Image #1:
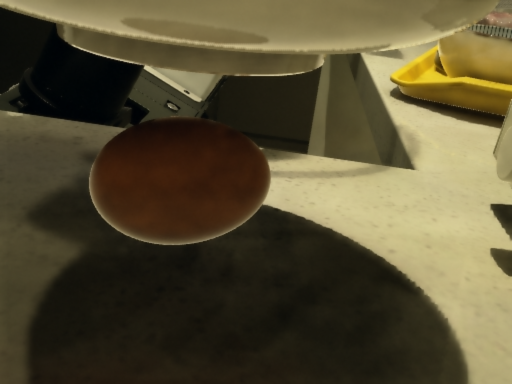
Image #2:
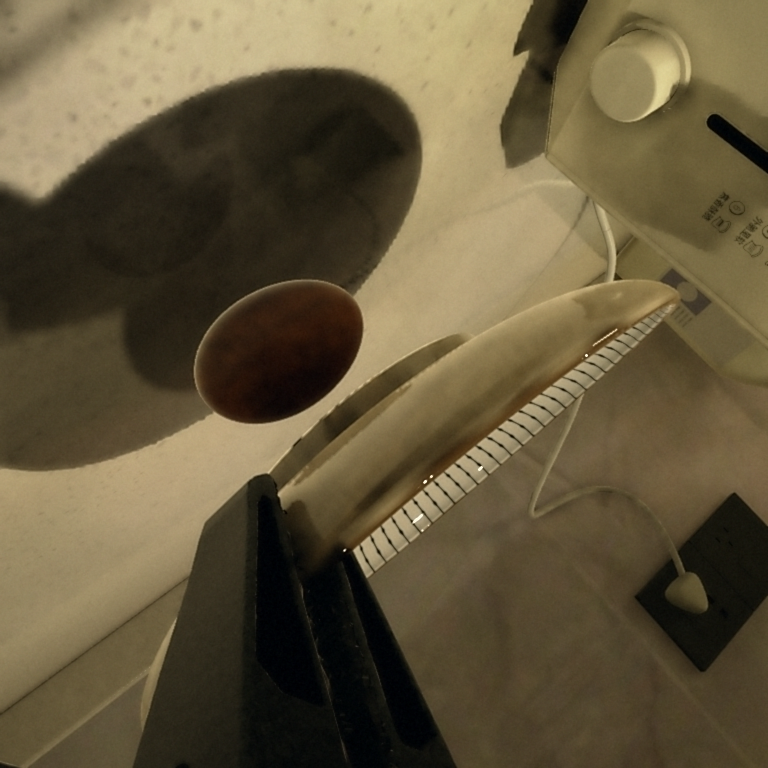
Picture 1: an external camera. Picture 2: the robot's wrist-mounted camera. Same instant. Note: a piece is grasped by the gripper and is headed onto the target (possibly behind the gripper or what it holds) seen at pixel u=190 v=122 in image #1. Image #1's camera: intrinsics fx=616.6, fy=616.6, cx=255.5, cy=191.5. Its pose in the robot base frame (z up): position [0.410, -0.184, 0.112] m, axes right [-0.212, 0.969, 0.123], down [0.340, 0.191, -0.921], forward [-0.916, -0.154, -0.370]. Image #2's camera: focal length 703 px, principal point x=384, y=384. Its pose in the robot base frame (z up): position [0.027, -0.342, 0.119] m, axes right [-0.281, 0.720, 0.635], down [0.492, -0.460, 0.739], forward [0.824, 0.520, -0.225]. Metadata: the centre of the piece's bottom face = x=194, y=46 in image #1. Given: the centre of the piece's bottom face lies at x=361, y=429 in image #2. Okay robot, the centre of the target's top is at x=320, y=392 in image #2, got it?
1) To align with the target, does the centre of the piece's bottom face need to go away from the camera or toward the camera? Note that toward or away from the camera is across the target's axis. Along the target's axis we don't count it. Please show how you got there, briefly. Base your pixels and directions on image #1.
Image #1: leading end at x=194, y=46, target at x=190, y=122
Image #2: leading end at x=361, y=429, target at x=320, y=392
Let g be the gap along the axis, d the offset away from image #1's camera, and s the offset to the right in image #1
s ≈ -0.8 mm
In image #1 it looks 25.6 mm out along the axis: 0.96 g + 0.28 d = 25.6
In image #2 it looks 16.4 mm out along the axis: 0.96 g - 0.27 d + 0.05 s = 16.4
Solving: g = 21.8 mm, d = 16.7 mm
Final answer: toward
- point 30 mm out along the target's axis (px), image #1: x=198, y=28
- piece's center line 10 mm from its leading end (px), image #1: x=197, y=15
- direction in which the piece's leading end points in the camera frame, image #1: [-0.12, 0.92, 0.37]
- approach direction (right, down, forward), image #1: [-0.12, 0.92, 0.37]
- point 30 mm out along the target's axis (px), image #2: x=378, y=462
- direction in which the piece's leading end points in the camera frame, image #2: [-0.63, -0.74, 0.22]
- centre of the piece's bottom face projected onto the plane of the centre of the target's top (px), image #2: x=316, y=375
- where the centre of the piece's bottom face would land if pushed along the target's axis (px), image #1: x=189, y=109

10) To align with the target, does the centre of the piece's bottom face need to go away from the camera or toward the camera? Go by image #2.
away

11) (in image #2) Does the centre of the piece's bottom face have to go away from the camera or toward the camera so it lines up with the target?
away
